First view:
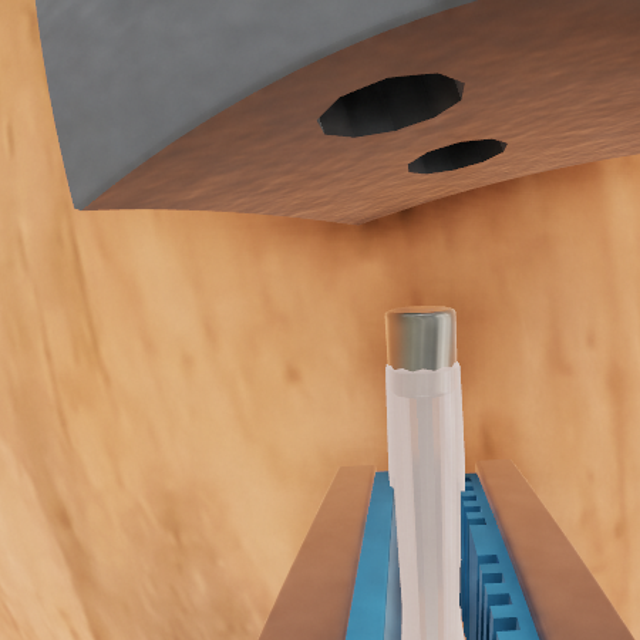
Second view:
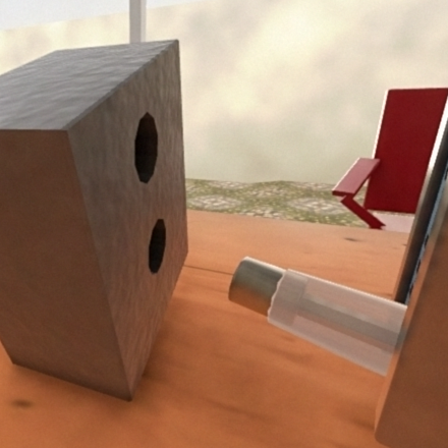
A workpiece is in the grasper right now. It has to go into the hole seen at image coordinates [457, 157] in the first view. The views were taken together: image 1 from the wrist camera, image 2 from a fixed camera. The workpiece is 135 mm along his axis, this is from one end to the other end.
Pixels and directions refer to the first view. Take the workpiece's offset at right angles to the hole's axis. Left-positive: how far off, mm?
9.9 mm
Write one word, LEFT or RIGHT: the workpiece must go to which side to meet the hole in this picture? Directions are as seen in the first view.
RIGHT
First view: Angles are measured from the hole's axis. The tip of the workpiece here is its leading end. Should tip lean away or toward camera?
away
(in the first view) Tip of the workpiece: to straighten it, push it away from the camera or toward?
Away
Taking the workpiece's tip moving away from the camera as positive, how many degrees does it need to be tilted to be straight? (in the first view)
7°
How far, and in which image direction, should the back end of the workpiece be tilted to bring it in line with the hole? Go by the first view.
13° to the right
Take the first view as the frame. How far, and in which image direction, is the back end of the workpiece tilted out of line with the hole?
13° to the left
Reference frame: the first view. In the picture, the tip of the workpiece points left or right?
right
